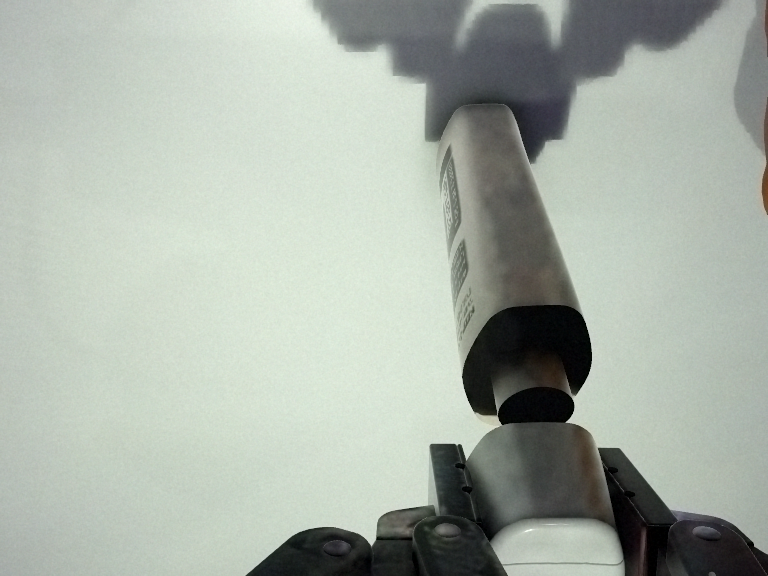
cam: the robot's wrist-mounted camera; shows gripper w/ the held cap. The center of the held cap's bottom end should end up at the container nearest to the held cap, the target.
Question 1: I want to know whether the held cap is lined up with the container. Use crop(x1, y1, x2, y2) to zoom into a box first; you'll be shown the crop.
crop(410, 306, 680, 576)
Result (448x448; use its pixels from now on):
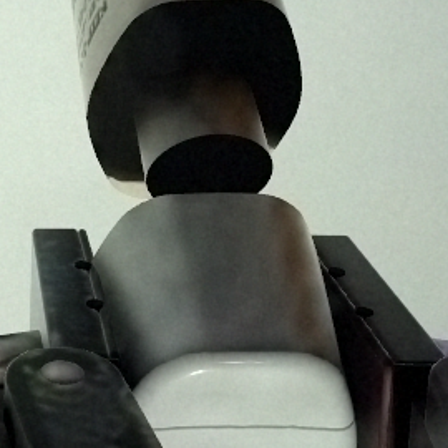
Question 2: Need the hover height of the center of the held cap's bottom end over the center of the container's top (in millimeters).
20.4
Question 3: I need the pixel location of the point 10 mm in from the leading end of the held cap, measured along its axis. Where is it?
[208, 377]
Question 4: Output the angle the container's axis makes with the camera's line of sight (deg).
54
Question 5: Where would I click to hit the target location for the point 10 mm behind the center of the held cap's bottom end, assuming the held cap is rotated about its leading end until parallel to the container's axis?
[210, 381]
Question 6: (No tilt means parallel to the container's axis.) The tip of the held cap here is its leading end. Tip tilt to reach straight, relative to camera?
5° toward the camera.
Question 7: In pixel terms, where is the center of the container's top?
[209, 175]
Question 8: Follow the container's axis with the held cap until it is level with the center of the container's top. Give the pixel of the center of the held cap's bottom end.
[170, 182]
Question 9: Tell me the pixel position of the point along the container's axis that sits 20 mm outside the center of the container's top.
[238, 299]
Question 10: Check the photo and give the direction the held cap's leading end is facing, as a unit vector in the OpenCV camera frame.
[0.00, -0.61, 0.79]
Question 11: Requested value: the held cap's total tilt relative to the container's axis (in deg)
5
